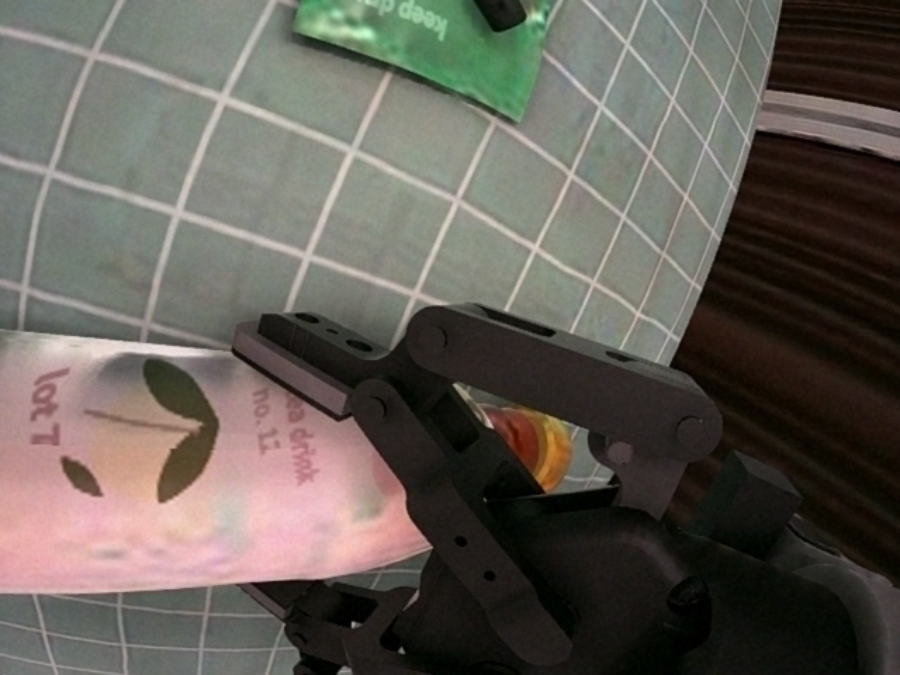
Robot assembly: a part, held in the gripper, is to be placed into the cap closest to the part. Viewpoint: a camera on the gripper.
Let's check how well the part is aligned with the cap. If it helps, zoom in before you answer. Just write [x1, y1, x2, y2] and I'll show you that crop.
[260, 150, 620, 510]
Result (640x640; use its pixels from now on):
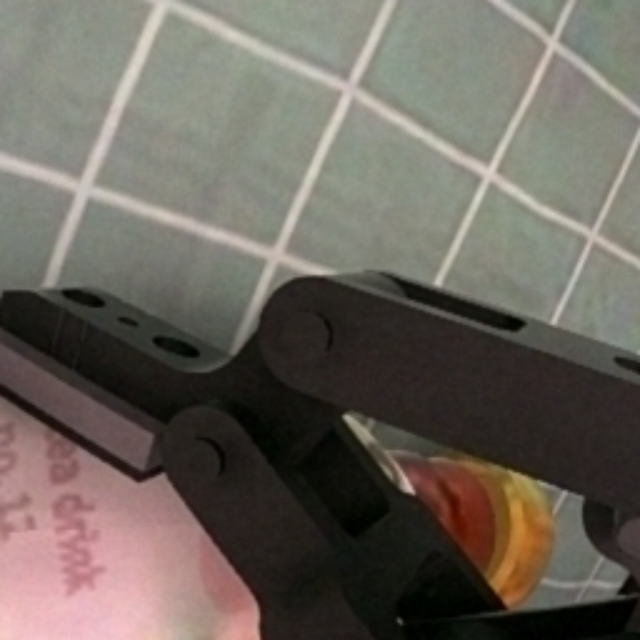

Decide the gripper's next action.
Swing the part's back end 12 degrees toward the top of the picture and 5 degrees further from the camera, pivoting on its leading end. Then slide it straight in.
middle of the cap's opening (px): (452, 531)
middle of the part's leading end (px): (437, 529)
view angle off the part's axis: 39 degrees
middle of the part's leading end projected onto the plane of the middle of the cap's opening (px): (453, 532)
